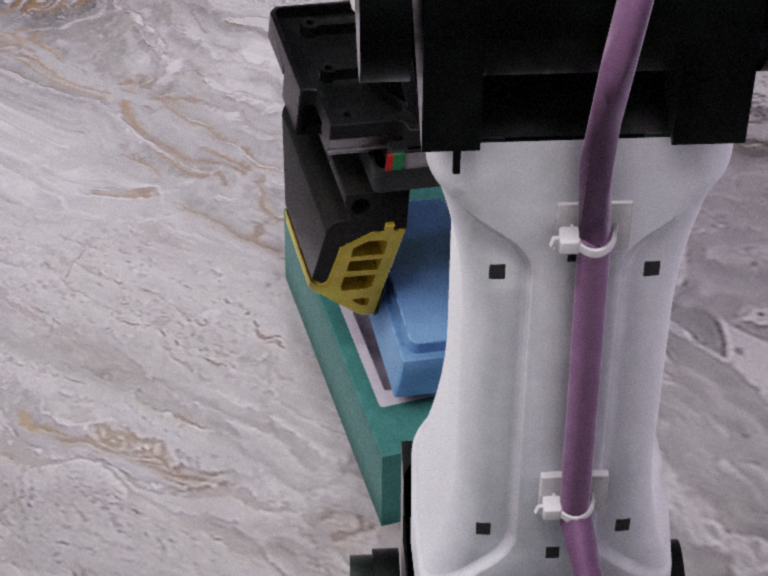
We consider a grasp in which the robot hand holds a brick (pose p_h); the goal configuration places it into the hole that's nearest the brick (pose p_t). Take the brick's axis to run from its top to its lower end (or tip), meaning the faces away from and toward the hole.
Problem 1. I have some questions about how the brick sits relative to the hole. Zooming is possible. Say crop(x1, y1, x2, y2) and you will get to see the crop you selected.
crop(240, 150, 620, 530)
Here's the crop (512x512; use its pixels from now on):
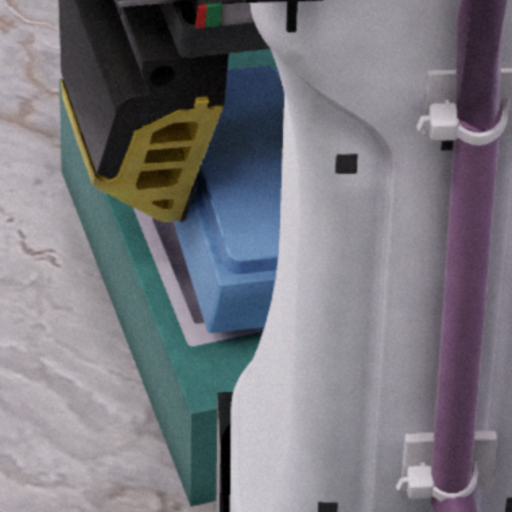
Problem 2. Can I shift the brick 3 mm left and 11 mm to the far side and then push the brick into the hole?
No. Swing the brick's top 8.0° left and 5.2° to the far side, pivoting on its lower end. Then make that move, and guide it straight in.
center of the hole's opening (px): (223, 216)
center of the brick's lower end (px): (237, 224)
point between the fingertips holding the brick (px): (239, 207)
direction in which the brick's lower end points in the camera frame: [-0.14, 0.63, 0.76]
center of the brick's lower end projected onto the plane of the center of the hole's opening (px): (237, 247)
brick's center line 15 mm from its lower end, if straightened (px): (238, 180)
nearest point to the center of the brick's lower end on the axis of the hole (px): (224, 192)
